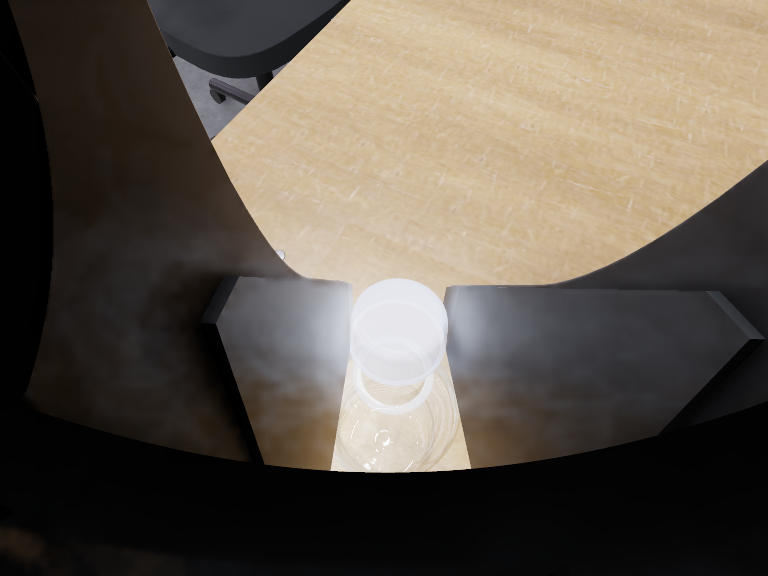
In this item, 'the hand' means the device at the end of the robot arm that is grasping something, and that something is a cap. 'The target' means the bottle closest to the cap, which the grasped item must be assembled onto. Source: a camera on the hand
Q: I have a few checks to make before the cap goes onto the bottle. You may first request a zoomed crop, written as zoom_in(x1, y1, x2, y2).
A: zoom_in(260, 230, 480, 450)
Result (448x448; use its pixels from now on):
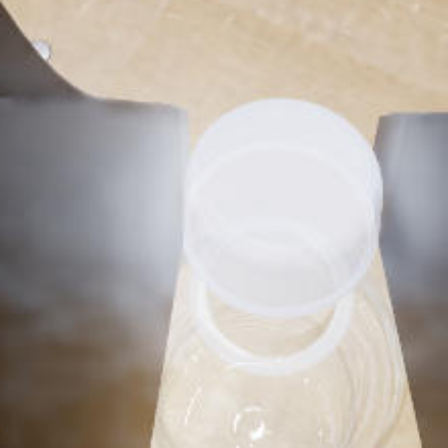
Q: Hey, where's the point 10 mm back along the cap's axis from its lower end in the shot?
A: x=283, y=188
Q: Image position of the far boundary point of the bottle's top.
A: x=282, y=212
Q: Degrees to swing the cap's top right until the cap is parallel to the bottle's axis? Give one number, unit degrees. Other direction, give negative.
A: -0.1
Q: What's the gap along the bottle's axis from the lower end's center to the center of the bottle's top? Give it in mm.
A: 34 mm
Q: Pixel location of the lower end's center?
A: x=278, y=223
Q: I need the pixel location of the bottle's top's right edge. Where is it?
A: x=355, y=302
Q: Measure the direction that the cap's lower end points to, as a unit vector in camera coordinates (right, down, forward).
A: [-0.04, 0.56, 0.83]
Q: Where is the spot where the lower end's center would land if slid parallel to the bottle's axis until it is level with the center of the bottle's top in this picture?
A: x=268, y=292
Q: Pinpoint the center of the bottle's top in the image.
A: x=271, y=290
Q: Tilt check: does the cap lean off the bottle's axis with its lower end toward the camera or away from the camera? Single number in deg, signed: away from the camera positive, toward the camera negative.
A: -6.4
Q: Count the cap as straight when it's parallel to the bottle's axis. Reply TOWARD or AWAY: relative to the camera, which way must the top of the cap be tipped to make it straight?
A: TOWARD
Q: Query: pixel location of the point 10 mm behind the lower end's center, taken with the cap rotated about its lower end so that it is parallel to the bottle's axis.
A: x=282, y=196
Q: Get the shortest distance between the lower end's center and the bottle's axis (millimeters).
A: 1 mm
